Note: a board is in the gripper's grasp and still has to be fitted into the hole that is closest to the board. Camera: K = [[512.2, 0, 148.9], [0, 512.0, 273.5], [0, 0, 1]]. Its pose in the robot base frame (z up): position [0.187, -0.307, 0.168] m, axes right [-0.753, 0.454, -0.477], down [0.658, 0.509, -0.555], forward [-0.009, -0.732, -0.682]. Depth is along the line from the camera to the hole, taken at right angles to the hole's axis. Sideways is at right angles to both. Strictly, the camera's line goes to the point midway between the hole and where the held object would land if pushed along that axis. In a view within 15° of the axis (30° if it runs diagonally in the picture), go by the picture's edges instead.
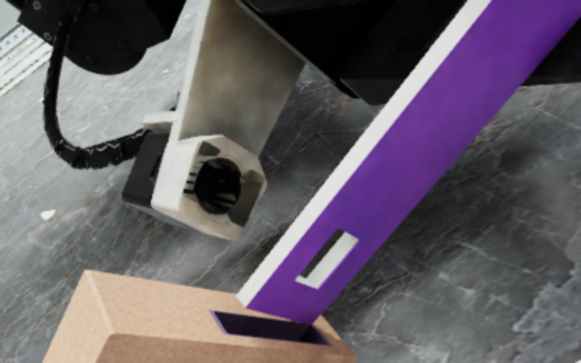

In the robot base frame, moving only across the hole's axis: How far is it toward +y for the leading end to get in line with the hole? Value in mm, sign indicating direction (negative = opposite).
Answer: +2.9
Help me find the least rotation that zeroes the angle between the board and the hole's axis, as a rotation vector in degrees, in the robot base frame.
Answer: [0, 10, -3]
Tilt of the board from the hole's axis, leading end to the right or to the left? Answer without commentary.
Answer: Left
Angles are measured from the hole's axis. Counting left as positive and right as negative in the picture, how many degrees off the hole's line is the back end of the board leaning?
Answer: -3.9°
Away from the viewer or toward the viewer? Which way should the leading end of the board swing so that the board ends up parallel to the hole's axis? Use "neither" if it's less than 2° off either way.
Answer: Away
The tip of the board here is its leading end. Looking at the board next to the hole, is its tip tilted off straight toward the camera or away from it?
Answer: Its tip is tilted off toward the camera.
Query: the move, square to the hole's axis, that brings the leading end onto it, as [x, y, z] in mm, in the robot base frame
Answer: [0.8, 2.9, 0.4]
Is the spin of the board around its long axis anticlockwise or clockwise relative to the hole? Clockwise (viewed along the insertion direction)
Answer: Anticlockwise
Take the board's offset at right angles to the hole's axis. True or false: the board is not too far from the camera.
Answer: False
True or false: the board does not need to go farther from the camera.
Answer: True
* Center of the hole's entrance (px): (273, 328)
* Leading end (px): (275, 312)
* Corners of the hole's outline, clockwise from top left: (213, 311), (311, 324), (328, 345), (227, 333)
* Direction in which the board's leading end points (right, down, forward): [-0.54, 0.77, 0.33]
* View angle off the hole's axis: 64.0°
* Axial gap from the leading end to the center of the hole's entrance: 3.5 mm
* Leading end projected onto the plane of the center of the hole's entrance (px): (269, 321)
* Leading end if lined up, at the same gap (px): (280, 319)
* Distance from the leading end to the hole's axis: 3.1 mm
